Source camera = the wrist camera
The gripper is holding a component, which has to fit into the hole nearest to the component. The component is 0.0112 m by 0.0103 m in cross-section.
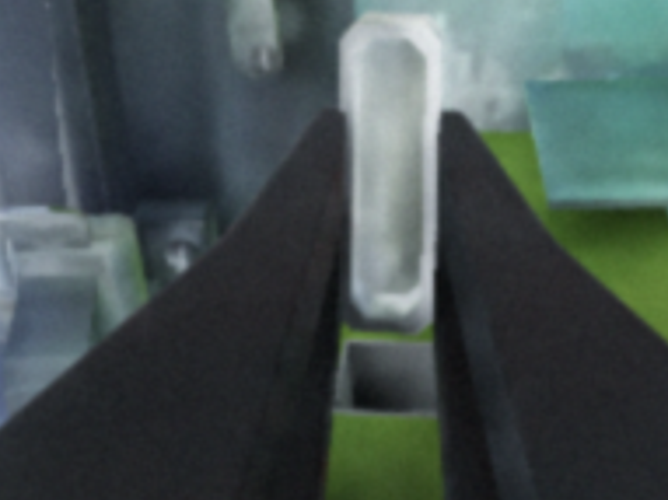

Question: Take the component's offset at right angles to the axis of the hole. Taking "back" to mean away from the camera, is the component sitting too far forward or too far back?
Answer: too far forward
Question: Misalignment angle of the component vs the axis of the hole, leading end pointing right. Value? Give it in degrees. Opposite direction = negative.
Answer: -4.4
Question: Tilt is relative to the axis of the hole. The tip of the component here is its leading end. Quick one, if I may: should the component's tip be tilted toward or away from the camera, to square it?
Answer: Away
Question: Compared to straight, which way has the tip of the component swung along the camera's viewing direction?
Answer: Toward the camera
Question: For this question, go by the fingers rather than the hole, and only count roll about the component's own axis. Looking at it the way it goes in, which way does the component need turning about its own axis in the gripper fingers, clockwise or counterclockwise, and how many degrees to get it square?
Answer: 5.1° counterclockwise
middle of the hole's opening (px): [391, 376]
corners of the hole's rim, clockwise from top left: [348, 342], [443, 346], [437, 413], [335, 409]
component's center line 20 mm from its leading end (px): [391, 149]
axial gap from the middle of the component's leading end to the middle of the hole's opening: 12.1 mm
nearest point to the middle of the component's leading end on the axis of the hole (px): [386, 298]
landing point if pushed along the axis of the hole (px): [393, 392]
